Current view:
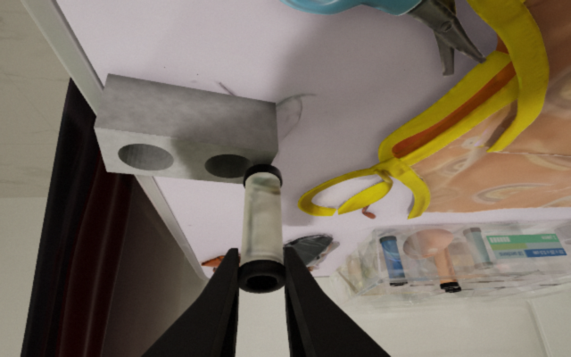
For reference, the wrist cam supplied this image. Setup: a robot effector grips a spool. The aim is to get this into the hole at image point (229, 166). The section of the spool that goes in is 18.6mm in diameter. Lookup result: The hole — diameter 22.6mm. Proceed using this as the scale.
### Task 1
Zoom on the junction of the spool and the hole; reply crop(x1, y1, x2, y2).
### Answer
crop(150, 120, 360, 330)
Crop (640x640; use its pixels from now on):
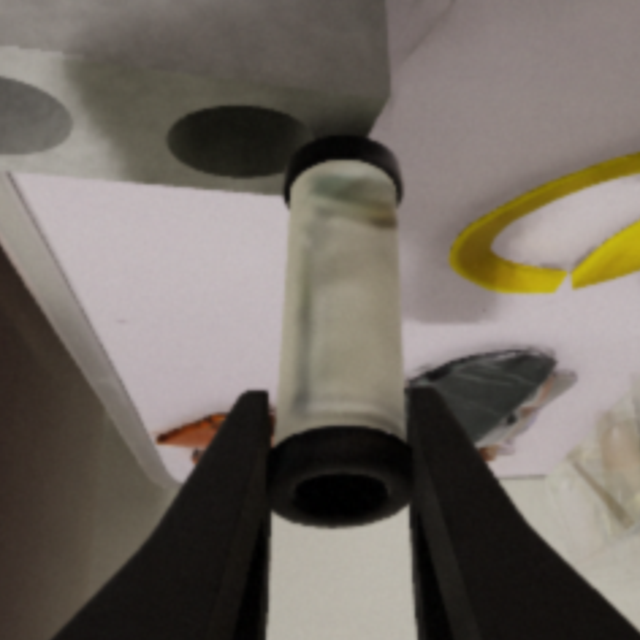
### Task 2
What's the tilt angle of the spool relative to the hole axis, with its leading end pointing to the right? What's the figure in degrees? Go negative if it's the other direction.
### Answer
+1
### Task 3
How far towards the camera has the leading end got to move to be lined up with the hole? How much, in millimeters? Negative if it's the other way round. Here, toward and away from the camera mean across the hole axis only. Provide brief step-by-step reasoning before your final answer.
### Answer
Leading end at (343, 174), hole at (241, 144)
Gap along the axis ≈ 3.9 mm
Pushed straight in, it lands at (342, 152)
Its miss has a component of 9.3 px further from the camera
Scale that way ≈ 3.16 px/mm
Offset = 9.3 / 3.16 = 2.9 mm
Answer: +2.9
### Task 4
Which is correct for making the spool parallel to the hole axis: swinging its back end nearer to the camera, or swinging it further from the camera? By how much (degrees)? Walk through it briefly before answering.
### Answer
If it were straight, the spool would be seen about 62° from end-on
It's seen about 46° from end-on
Its back end leans 62 - 46 = 16° nearer to the camera, so its leading end points further from the camera
Answer: 16 degrees further
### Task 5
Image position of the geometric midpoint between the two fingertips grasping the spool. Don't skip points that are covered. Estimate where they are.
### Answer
(339, 425)
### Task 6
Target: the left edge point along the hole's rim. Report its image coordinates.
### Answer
(166, 144)
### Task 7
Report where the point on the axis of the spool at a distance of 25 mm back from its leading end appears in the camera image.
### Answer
(346, 303)
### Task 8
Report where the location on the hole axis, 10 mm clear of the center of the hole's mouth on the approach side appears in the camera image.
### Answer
(240, 201)
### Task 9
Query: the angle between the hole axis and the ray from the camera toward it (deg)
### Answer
60
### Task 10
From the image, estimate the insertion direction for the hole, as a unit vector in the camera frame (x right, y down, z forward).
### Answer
[-0.06, -0.88, 0.47]
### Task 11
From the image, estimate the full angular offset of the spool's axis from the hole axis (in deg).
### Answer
15
